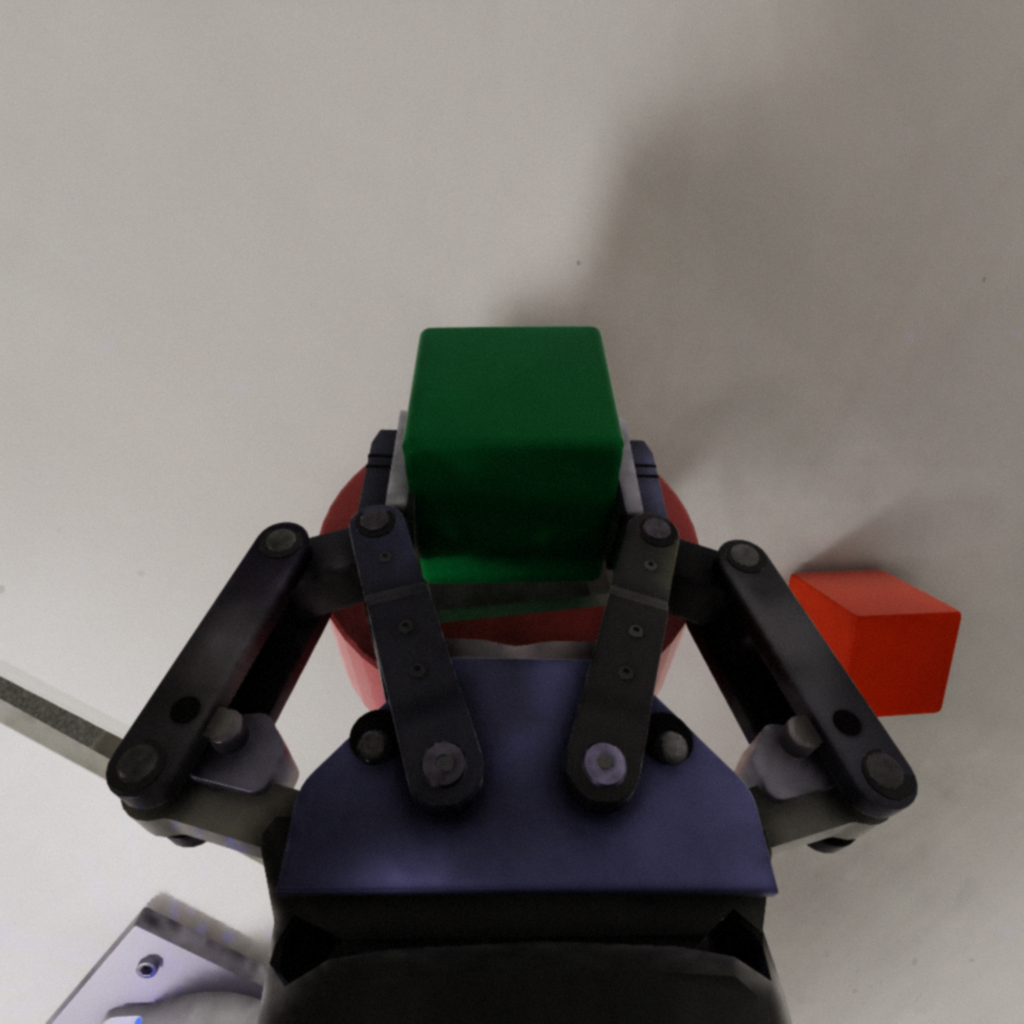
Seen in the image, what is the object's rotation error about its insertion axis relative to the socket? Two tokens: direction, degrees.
clockwise 7
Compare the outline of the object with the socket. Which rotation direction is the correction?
Counterclockwise
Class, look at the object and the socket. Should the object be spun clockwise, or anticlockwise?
anticlockwise
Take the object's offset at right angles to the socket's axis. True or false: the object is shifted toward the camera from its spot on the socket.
False
